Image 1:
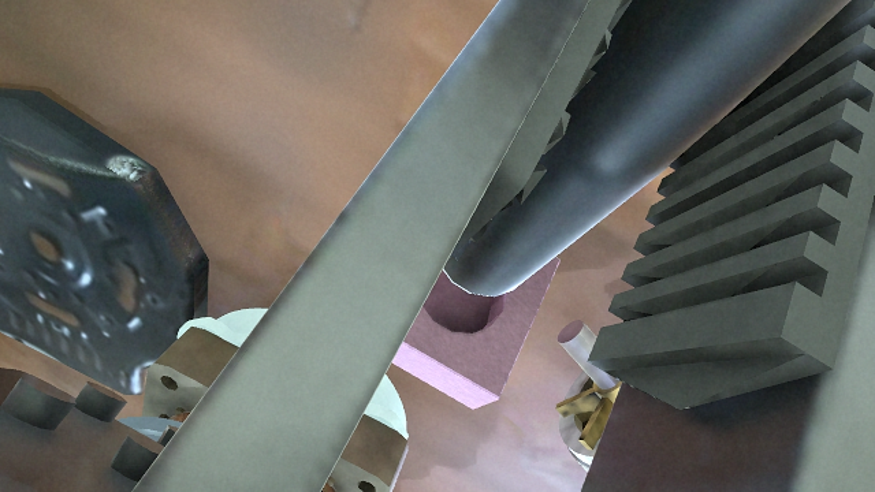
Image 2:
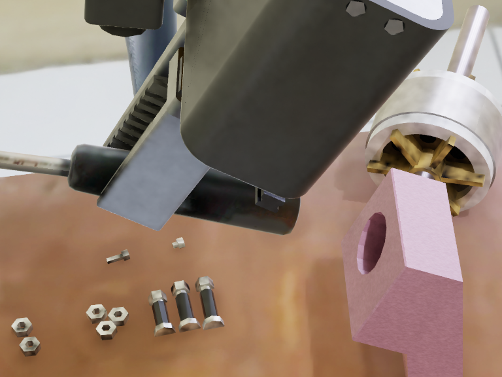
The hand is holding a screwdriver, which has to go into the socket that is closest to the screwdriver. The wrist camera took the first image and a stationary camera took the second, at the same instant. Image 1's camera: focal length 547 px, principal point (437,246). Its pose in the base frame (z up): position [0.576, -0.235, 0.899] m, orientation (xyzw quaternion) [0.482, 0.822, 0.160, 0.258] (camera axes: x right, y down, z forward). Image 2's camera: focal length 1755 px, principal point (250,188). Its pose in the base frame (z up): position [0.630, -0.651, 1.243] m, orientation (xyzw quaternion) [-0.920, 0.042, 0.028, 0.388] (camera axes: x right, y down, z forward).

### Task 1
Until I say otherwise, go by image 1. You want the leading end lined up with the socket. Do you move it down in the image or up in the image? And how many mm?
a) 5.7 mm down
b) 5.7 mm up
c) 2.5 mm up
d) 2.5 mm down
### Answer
b
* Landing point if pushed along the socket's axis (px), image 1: (435,308)
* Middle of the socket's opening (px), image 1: (462,287)
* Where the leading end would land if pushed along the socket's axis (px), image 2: (382,235)
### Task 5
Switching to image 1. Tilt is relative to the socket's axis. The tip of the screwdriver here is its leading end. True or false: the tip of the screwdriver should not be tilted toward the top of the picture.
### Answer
False
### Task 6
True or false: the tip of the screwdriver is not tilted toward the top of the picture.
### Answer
True
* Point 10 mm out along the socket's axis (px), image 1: (474,274)
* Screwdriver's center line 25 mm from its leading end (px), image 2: (226,198)
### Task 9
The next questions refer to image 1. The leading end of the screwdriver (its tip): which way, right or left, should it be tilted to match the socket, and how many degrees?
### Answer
Right, 7°
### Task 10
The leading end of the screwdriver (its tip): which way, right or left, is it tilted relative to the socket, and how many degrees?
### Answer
Left, 7°
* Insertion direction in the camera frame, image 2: [0.91, 0.25, 0.32]
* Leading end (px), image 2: (296,211)
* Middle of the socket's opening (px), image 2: (371,243)
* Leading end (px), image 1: (474,258)
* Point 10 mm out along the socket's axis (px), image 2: (346,236)
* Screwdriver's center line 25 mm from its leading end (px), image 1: (542,182)
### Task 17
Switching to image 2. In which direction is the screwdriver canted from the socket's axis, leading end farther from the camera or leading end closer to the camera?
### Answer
Closer
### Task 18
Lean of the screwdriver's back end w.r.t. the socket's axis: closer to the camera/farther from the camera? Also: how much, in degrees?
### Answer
9 deg farther
